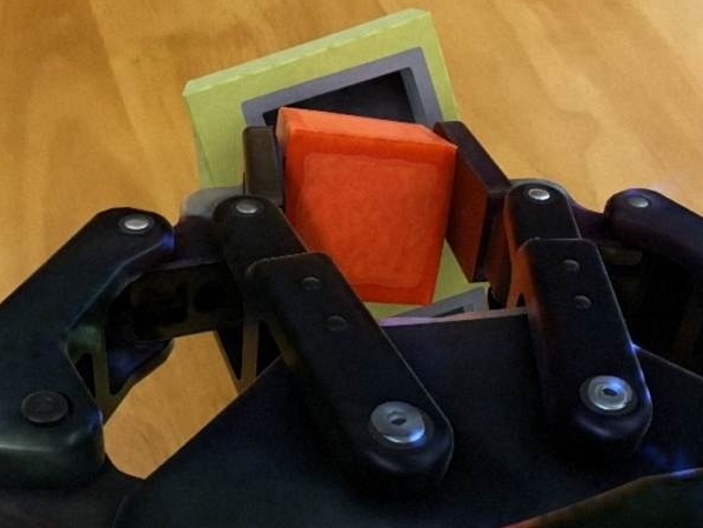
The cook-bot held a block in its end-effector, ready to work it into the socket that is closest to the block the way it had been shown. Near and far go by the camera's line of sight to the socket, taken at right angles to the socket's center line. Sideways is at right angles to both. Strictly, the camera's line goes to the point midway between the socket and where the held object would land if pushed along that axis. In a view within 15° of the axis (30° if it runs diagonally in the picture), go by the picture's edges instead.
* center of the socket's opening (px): [359, 162]
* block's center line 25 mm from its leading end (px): [361, 217]
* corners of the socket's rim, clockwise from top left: [260, 113], [411, 62], [450, 207], [306, 257]
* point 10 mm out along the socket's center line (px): [365, 172]
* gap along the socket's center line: 11.1 mm
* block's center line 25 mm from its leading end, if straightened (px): [357, 221]
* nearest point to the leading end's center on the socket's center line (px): [366, 174]
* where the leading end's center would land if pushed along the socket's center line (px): [335, 177]

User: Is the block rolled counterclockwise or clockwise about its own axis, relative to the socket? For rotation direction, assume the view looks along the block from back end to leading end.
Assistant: clockwise

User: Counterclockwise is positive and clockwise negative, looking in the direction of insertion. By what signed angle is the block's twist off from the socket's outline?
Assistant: -25°

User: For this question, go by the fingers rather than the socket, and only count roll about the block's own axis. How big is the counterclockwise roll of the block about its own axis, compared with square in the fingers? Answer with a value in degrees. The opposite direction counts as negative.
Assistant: -7

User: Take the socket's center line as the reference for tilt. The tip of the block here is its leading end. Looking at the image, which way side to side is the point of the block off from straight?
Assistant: Left

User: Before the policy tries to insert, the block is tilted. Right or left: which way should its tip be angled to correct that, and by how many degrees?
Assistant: Right, 3 degrees

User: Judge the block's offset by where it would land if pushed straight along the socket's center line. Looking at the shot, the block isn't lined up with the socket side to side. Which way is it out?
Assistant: Left
